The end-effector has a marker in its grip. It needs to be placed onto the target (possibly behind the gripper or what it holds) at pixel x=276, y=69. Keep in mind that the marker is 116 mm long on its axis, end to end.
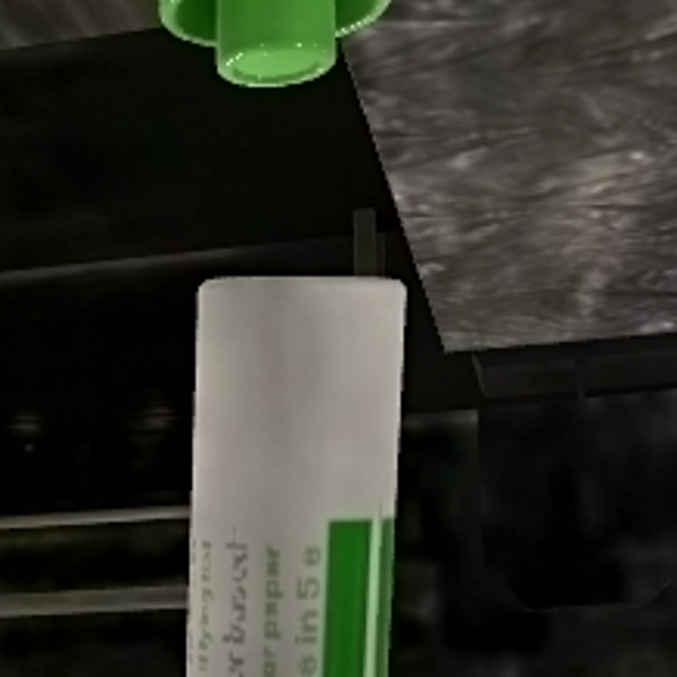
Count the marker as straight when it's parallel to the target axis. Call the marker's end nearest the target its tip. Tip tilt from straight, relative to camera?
10° toward the camera.
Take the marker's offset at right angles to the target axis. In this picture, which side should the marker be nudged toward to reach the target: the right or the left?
It should be nudged toward the left.
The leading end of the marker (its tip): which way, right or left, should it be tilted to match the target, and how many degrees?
Left, 4°
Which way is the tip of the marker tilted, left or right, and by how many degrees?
Right, 4 degrees
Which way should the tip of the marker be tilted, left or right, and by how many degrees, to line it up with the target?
Left, 4 degrees
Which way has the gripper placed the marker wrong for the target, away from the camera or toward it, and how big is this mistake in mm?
Away from the camera, 2 mm.
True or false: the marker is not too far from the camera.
False
